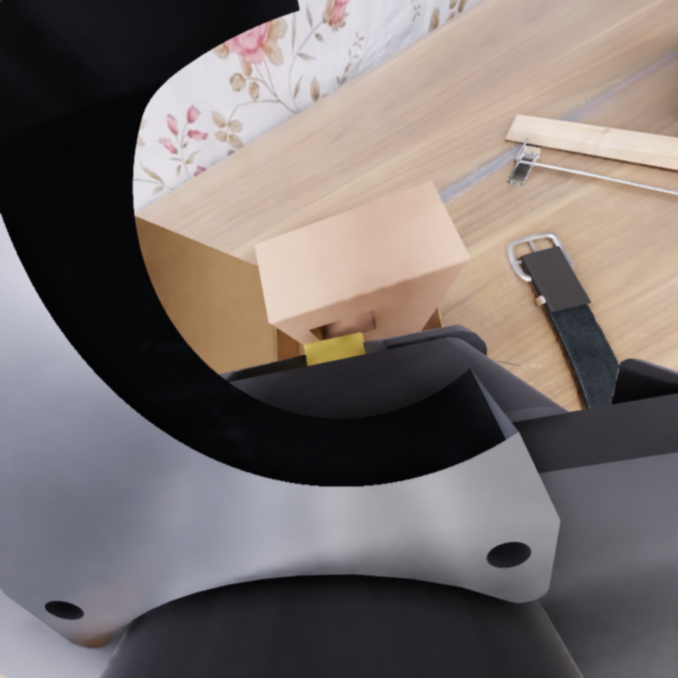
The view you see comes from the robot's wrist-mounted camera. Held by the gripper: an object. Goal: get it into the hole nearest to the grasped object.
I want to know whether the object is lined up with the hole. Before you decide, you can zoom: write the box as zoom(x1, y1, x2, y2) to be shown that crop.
zoom(250, 240, 420, 410)
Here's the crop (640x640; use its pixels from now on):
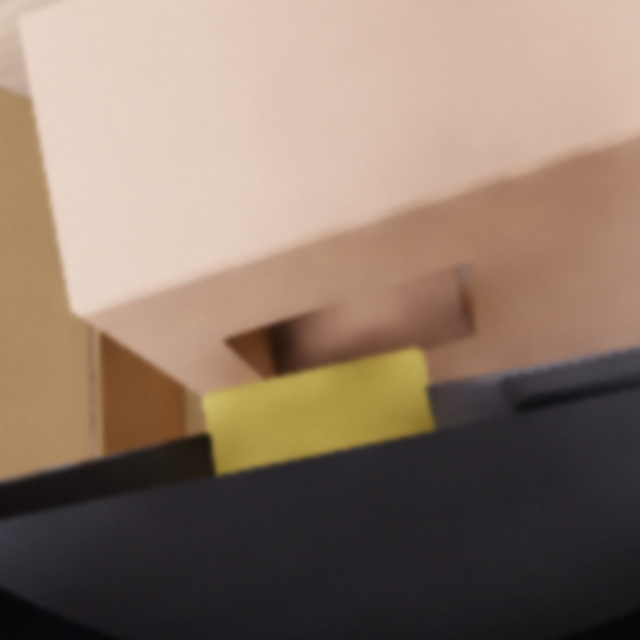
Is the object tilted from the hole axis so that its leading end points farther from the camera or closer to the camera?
closer
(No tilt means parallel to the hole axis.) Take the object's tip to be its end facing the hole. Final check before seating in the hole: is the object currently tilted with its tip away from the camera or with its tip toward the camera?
It is tilted with its tip 4° toward the camera.
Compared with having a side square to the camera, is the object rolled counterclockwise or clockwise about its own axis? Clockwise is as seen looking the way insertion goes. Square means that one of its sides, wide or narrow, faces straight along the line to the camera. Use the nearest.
counterclockwise
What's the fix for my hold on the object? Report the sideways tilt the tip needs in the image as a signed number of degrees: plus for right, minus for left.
-4°
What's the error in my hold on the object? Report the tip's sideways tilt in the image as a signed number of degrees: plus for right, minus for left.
4°
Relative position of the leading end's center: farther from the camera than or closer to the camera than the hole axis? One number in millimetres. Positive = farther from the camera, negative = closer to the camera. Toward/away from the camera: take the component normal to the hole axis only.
4.4
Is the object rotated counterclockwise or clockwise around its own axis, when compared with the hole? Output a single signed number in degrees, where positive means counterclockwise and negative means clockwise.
-3
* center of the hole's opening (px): (363, 337)
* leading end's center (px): (323, 388)
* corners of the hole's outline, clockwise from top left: (220, 339), (473, 260), (475, 335), (281, 395)
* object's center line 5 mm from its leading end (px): (330, 421)
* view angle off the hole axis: 72°
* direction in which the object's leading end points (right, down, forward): [-0.19, -0.96, 0.21]
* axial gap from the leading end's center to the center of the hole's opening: 4.5 mm
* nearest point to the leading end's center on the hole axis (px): (371, 366)
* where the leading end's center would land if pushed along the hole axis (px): (316, 359)
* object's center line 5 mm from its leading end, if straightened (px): (332, 420)
